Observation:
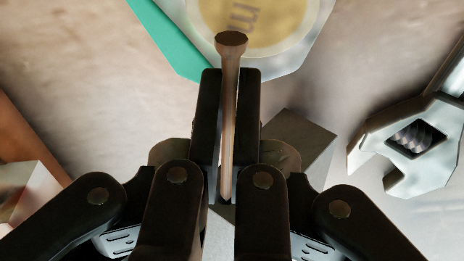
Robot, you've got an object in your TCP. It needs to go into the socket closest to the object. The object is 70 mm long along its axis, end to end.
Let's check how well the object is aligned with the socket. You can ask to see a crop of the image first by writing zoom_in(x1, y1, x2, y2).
zoom_in(150, 140, 270, 260)
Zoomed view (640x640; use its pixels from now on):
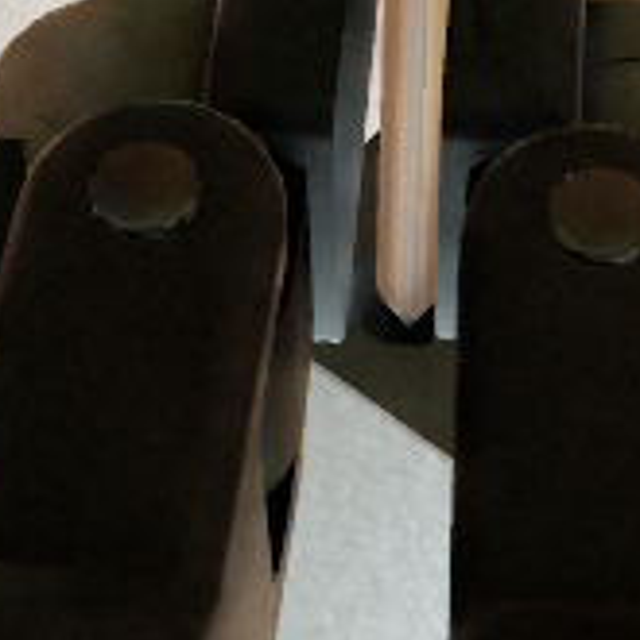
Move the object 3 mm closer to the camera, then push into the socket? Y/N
No. That move goes the wrong way. Tilt the object's rear end 6° closer to the camera, pivoting on its leading end. Move the object 3 mm farther from the camera. Then slide it straight in.
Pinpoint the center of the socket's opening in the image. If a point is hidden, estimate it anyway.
(408, 294)
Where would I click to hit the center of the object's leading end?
(407, 326)
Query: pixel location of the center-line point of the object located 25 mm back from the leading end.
(415, 75)
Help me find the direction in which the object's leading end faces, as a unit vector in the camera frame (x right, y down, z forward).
[-0.03, 0.77, 0.63]
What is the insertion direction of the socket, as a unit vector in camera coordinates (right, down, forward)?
[-0.02, 0.71, 0.70]
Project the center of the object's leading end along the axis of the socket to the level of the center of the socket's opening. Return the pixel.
(407, 331)
